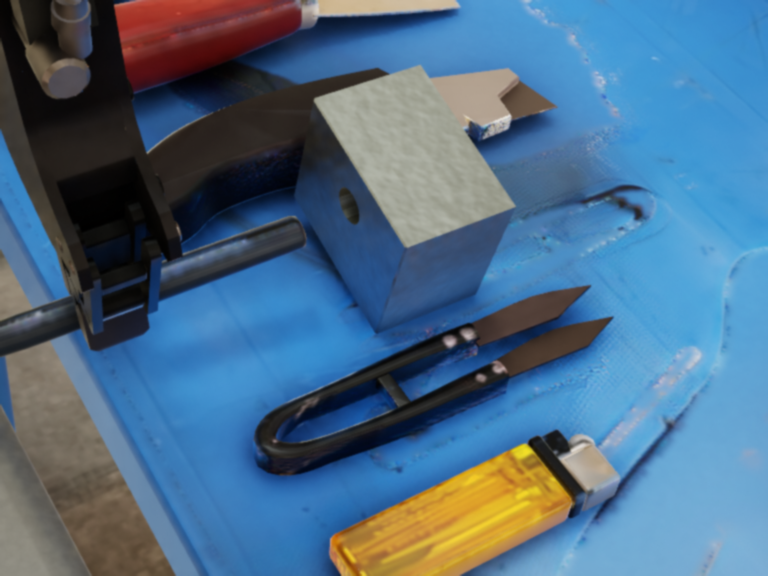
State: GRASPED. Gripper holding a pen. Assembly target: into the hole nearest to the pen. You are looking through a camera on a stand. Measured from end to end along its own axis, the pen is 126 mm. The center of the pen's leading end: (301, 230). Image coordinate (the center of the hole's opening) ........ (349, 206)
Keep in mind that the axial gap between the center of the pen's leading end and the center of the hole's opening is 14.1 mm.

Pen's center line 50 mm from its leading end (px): (144, 287)
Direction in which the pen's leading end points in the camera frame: [0.90, -0.34, 0.26]
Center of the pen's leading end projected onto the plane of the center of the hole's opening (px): (342, 216)
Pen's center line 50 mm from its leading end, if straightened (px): (147, 285)

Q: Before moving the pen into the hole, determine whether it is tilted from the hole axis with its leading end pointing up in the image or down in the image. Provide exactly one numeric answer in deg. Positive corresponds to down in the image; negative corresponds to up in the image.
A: -0.2

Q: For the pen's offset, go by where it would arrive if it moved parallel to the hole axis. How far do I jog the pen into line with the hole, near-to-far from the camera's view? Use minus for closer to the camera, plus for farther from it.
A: -7.5 mm

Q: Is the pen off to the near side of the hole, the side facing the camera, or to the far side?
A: far

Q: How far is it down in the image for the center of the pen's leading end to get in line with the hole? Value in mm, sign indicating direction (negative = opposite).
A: -2.1

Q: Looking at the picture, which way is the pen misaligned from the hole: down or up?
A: Down

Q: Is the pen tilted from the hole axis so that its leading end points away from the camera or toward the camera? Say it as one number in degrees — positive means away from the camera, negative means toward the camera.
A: -7.4

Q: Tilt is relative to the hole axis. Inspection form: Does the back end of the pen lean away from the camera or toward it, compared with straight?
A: The back end leans 7.4° away from the camera.
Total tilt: 7.4°
